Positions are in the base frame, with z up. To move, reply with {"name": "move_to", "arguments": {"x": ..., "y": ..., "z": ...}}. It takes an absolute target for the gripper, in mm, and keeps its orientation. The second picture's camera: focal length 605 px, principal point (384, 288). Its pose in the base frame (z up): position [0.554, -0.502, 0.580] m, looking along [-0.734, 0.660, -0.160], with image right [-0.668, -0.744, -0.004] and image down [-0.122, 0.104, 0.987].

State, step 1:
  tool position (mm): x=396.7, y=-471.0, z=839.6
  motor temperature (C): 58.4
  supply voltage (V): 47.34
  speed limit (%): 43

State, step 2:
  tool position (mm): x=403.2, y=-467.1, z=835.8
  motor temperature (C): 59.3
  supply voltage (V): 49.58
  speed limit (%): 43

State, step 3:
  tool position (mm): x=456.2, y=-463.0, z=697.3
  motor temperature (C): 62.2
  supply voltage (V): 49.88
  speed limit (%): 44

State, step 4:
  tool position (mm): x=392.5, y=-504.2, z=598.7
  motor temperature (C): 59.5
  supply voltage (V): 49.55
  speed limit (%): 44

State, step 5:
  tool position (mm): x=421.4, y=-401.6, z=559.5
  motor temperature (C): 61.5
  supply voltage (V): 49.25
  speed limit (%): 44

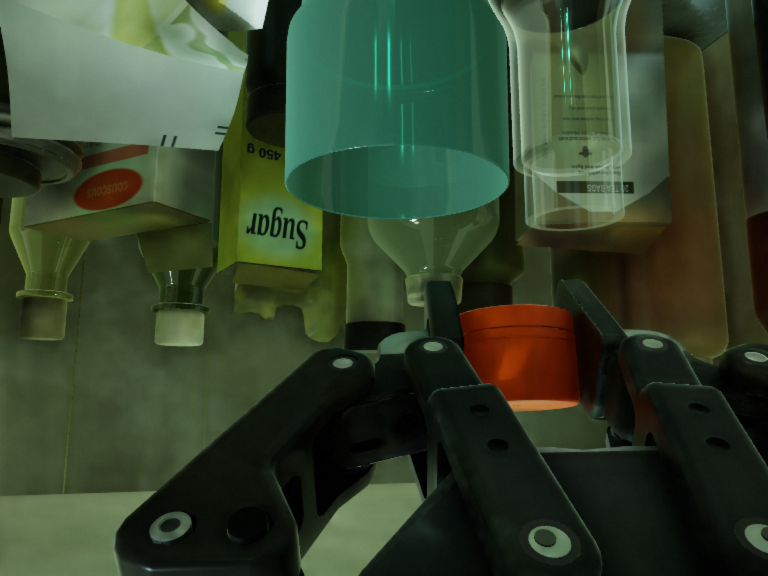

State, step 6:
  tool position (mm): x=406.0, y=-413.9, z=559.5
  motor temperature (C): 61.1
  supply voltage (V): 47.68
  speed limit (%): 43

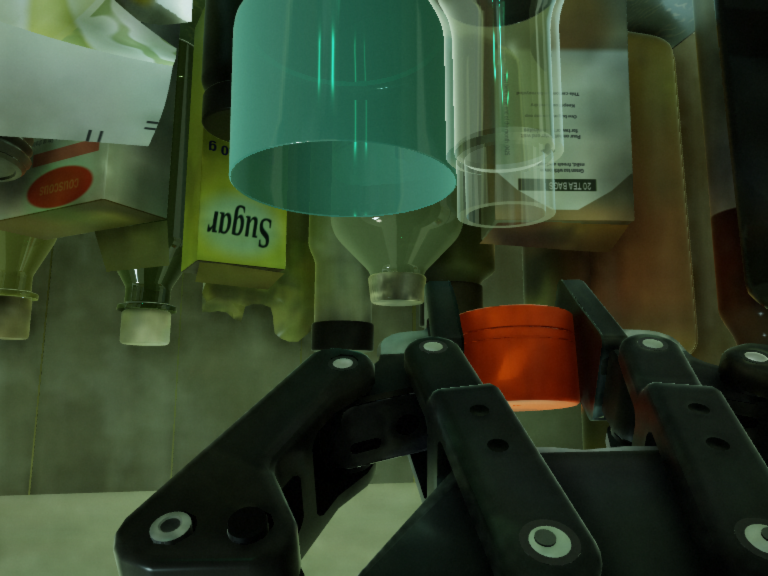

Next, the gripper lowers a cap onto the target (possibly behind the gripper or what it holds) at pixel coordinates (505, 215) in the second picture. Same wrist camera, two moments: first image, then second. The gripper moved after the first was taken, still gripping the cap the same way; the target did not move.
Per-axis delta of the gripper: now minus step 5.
x=-15.4, y=-12.3, z=0.0

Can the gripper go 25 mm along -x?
{"name": "move_to", "arguments": {"x": 381.0, "y": -413.9, "z": 559.5}}
